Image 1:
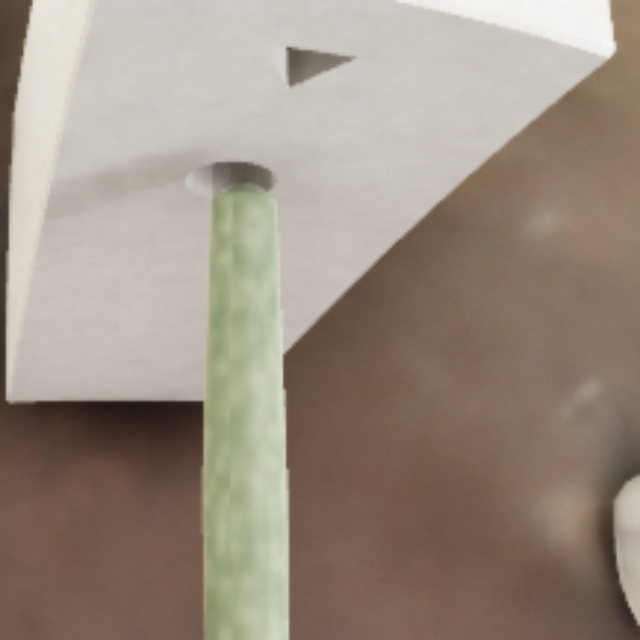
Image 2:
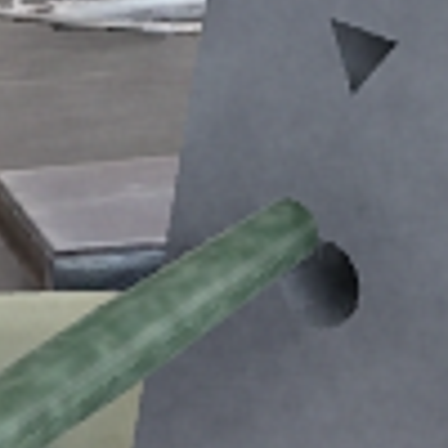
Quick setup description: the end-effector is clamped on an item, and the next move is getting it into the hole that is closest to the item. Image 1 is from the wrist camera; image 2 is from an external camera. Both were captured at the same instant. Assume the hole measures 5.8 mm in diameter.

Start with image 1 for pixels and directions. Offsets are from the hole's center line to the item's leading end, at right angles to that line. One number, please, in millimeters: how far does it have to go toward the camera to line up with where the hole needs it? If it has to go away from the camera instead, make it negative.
-5 mm

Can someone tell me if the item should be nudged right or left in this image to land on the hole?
It should be nudged left.

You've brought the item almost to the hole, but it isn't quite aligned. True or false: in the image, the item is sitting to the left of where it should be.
False

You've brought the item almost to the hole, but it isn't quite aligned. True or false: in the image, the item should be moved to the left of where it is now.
True

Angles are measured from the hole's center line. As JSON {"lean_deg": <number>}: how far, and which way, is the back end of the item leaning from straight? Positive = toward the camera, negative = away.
{"lean_deg": -9}
